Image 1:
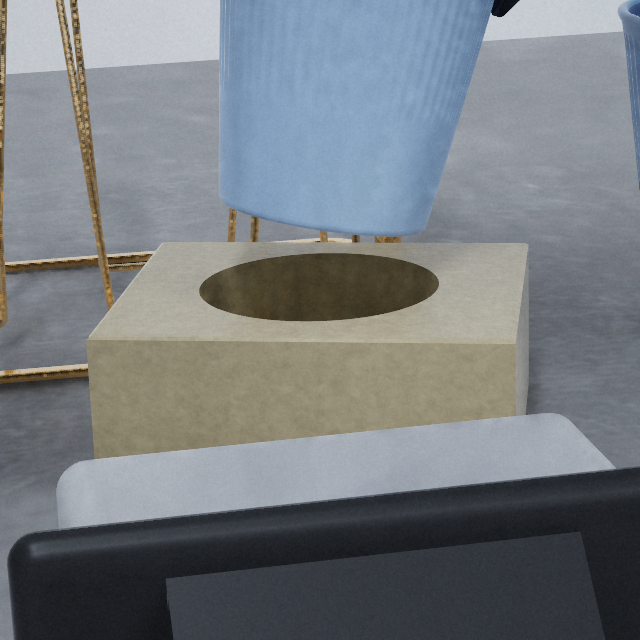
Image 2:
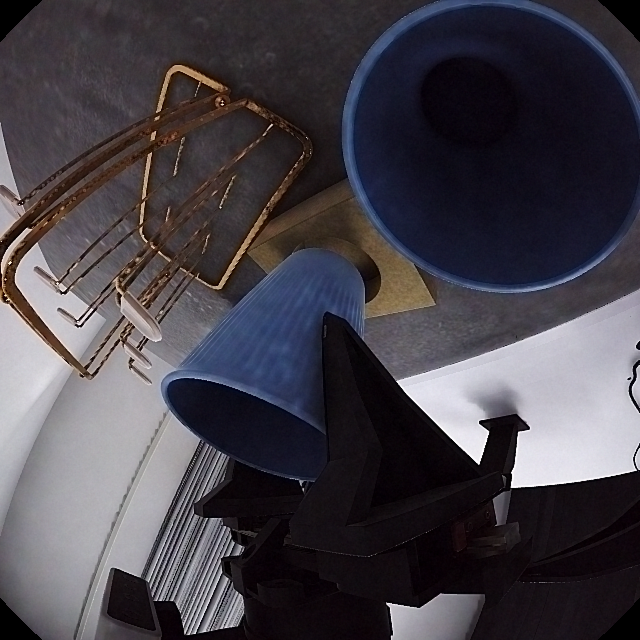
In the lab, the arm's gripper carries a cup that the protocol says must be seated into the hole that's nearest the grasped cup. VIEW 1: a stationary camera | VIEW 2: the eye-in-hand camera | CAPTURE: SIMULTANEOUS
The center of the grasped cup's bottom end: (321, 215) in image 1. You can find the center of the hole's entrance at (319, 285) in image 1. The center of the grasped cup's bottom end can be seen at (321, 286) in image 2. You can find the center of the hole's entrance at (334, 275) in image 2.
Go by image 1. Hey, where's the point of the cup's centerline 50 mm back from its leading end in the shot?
(349, 30)
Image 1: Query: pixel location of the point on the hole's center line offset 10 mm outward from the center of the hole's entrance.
(317, 249)
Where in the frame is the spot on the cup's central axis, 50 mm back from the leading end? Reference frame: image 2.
(295, 342)
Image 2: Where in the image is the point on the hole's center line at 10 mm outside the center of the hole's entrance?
(330, 285)
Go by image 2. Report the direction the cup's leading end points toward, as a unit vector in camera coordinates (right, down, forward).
[0.27, -0.65, 0.71]
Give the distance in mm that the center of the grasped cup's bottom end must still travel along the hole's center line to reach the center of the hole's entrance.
17.9 mm
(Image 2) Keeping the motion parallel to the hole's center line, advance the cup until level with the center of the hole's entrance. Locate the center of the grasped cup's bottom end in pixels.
(329, 268)
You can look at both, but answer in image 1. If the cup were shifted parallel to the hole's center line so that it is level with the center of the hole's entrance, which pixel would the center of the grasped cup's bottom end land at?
(324, 278)
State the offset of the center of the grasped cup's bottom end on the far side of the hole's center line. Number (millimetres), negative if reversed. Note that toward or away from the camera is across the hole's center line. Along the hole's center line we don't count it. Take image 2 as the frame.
-4.3
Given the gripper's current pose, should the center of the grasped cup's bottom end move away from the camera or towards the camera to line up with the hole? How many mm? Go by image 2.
Away, 4.3 mm
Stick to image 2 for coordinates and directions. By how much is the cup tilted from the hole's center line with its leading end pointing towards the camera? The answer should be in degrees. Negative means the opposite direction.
-11.8
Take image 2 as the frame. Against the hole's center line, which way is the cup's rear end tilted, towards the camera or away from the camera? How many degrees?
Towards, 11.8 degrees
